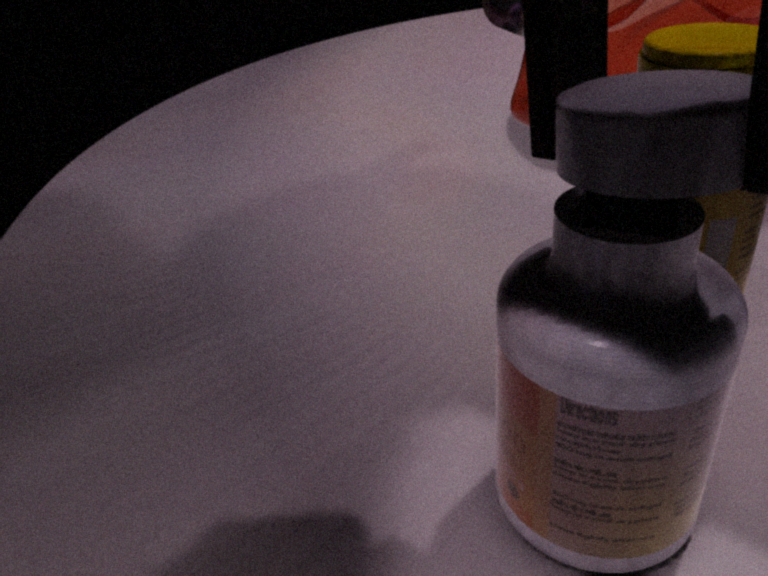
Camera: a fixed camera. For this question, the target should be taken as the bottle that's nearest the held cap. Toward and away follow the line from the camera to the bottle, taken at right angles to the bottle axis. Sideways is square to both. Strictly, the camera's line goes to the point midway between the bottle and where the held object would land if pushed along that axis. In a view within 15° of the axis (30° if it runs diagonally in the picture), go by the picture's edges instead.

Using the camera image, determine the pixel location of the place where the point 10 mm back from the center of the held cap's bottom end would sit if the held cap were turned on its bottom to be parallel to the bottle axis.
(663, 115)
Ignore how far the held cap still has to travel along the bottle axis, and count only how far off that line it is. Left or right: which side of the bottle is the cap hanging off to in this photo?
right
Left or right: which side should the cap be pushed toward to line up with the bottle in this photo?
left
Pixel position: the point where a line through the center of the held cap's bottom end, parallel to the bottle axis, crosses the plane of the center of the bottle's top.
(648, 216)
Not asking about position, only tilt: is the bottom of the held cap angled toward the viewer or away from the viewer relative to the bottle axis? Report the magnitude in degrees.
Toward, 4 deg
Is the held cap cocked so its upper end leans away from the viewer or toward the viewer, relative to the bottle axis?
Away
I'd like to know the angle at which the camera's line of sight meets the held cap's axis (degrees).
72 deg
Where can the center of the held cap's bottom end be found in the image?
(655, 163)
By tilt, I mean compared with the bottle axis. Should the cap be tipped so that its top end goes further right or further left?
right
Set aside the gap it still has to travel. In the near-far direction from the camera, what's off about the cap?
It's too near the camera.
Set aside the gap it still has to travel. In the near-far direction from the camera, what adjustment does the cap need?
Move it farther from the camera.
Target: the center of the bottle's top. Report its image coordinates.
(627, 209)
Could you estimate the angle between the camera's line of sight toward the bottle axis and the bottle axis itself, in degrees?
63 deg
